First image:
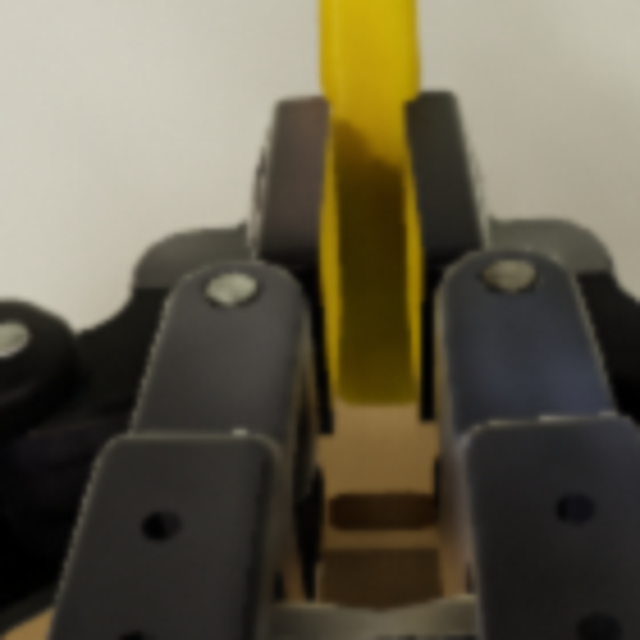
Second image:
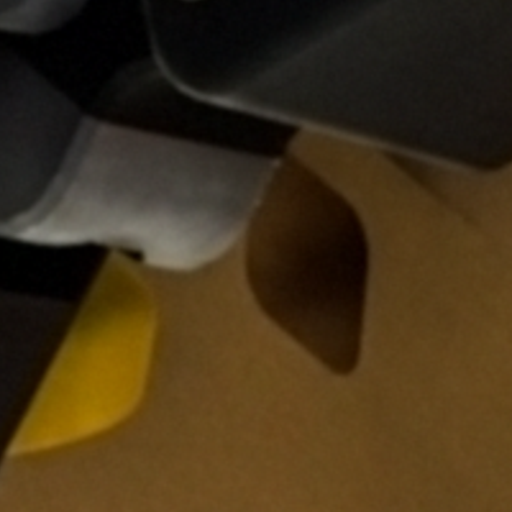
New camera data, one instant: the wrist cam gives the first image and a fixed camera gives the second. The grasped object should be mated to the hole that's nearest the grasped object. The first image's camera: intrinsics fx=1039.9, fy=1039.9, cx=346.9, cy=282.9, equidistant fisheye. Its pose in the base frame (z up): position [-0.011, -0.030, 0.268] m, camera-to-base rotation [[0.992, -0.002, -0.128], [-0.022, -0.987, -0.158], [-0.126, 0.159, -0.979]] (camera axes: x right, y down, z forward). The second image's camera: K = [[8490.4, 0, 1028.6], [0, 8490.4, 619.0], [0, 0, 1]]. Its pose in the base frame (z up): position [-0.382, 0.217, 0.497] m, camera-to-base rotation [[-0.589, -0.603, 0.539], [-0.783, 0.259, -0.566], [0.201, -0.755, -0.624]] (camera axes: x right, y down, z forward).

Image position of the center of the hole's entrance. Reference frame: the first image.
(382, 510)

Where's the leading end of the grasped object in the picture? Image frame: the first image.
(382, 398)

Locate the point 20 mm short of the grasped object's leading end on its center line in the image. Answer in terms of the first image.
(376, 242)

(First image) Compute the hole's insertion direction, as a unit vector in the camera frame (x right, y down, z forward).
[0.02, 0.99, 0.16]

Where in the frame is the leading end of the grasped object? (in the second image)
(118, 313)

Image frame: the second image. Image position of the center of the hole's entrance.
(306, 258)

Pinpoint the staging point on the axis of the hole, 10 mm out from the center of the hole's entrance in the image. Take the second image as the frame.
(183, 292)

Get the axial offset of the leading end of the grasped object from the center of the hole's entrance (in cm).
1.52

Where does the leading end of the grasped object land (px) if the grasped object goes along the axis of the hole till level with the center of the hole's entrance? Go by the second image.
(304, 261)

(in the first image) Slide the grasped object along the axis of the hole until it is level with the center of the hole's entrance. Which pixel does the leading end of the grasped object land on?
(383, 509)

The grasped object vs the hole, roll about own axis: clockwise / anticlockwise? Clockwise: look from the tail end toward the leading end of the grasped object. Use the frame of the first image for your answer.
clockwise

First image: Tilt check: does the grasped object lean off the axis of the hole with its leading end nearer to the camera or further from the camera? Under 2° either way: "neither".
neither

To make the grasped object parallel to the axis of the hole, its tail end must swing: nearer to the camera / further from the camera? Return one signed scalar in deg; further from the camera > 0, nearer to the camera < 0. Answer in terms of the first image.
+1

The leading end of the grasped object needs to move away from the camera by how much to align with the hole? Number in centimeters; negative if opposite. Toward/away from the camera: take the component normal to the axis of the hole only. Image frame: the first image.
-0.03
